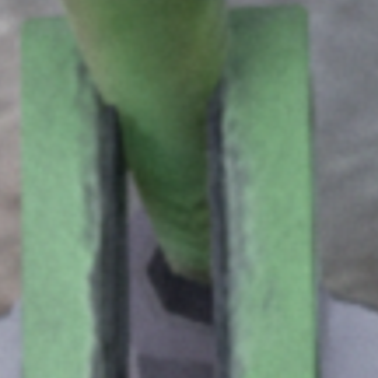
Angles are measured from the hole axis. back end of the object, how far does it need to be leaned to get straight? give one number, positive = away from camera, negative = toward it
+12.5°
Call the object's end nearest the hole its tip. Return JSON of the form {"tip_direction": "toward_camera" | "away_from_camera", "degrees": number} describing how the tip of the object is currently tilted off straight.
{"tip_direction": "away_from_camera", "degrees": 12.5}
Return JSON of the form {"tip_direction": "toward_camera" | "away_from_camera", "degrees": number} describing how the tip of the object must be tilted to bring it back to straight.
{"tip_direction": "toward_camera", "degrees": 12.5}
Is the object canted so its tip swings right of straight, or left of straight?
Right
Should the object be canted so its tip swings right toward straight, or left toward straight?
Left
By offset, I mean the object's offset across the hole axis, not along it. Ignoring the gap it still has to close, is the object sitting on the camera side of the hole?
No
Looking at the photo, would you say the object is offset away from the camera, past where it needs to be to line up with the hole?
Yes
